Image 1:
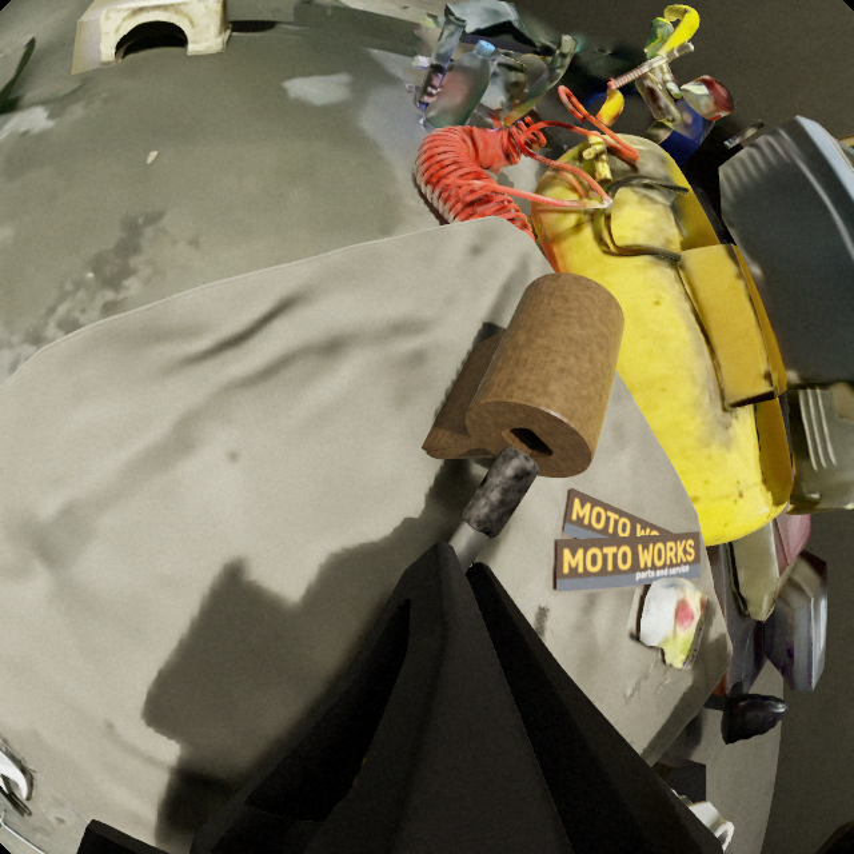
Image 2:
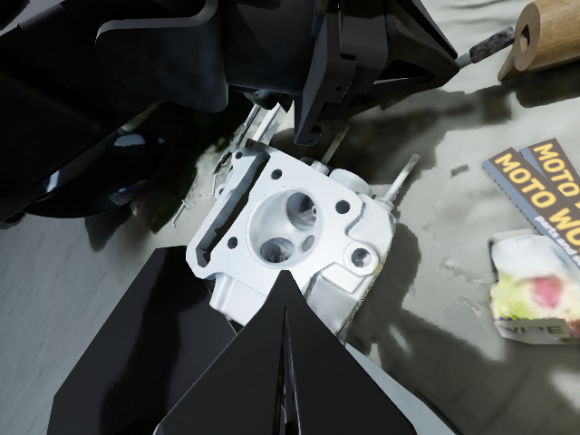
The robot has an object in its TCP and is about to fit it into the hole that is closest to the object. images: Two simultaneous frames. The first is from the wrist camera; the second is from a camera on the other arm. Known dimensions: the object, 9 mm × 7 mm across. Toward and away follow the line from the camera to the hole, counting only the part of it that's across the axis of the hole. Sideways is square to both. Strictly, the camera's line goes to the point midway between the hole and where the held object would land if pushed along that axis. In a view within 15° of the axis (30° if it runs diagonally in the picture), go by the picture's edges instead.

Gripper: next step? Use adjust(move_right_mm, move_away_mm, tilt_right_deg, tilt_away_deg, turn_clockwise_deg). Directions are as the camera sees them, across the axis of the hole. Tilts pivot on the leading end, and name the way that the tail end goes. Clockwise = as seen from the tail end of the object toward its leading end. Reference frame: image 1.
adjust(-0.4, 5.3, 11, -20, -2)
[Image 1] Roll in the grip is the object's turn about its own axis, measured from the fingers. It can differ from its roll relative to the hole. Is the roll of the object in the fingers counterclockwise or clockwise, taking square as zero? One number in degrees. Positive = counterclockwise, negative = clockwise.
-14
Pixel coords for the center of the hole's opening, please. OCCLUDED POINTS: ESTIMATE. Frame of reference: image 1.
[526, 443]
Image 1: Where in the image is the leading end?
[524, 454]
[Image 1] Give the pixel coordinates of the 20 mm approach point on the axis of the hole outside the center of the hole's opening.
[497, 517]
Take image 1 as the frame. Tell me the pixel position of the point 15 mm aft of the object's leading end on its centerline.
[488, 511]
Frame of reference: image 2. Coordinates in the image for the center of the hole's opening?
[524, 39]
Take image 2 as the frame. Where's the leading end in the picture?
[514, 33]
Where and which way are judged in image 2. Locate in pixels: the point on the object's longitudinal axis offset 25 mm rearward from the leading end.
[460, 62]
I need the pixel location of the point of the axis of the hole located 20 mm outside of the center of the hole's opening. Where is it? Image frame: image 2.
[480, 53]
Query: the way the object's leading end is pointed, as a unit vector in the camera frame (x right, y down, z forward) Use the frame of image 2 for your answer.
[0.64, -0.16, -0.75]
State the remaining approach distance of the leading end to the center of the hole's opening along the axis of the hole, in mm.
5.7 mm
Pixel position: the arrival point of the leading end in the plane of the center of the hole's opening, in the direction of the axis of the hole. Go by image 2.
[527, 28]
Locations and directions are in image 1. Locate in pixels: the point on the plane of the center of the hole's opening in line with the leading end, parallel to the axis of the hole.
[532, 434]
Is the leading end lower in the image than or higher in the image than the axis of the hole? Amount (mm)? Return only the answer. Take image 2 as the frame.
4.8 mm higher
